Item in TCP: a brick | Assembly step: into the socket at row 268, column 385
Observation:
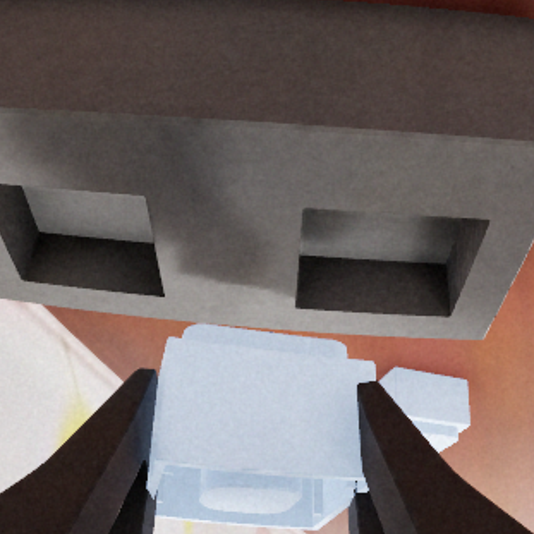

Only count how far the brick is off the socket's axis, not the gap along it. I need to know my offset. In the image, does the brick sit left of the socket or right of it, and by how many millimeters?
Left of it, 23 mm
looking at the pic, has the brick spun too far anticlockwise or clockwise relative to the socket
clockwise
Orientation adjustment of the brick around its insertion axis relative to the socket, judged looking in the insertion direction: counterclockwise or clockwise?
counterclockwise
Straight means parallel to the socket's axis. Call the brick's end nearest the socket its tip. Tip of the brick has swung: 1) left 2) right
1
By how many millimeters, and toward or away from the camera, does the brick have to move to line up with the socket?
4 mm away from the camera.
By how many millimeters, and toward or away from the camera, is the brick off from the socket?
4 mm toward the camera.
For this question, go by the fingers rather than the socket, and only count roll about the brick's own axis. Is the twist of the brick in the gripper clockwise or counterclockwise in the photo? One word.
clockwise
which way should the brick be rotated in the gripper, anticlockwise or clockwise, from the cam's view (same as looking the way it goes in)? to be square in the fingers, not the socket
anticlockwise
